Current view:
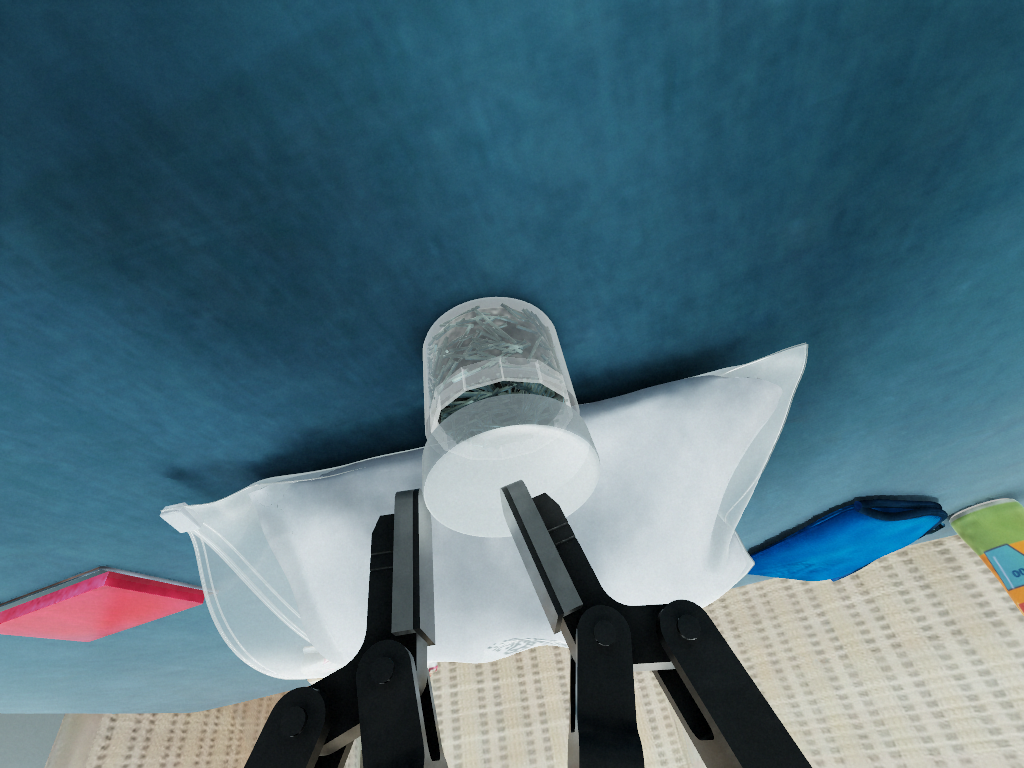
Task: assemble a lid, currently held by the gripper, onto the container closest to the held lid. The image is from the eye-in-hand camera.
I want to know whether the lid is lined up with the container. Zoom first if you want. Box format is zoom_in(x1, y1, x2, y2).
zoom_in(360, 310, 660, 610)
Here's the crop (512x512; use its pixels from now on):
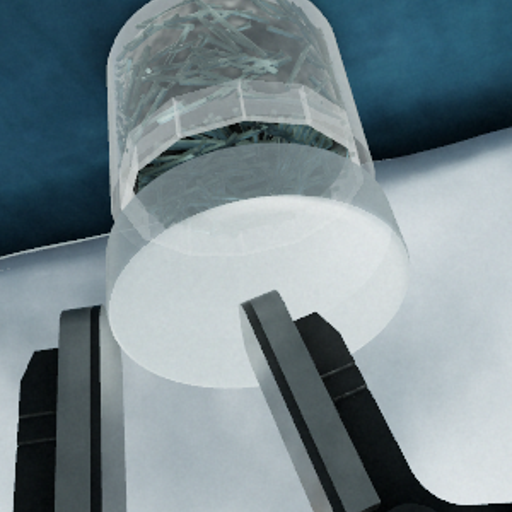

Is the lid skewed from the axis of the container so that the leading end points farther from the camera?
Yes

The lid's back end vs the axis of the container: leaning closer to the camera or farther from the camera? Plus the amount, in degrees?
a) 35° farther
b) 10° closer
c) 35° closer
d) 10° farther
b

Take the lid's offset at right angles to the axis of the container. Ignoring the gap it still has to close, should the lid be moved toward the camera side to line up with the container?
Yes

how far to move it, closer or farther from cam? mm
closer, 2 mm

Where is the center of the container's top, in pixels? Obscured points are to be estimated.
[244, 194]

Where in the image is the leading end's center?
[252, 251]

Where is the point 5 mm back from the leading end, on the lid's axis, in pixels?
[256, 272]

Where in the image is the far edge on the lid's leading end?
[266, 333]

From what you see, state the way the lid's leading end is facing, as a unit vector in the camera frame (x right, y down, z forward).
[-0.16, -0.64, 0.75]

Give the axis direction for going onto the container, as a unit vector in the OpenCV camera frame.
[-0.15, -0.77, 0.62]

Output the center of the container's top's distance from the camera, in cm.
15.0 cm

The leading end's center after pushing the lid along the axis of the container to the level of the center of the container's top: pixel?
[244, 199]

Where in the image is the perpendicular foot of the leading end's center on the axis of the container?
[252, 246]
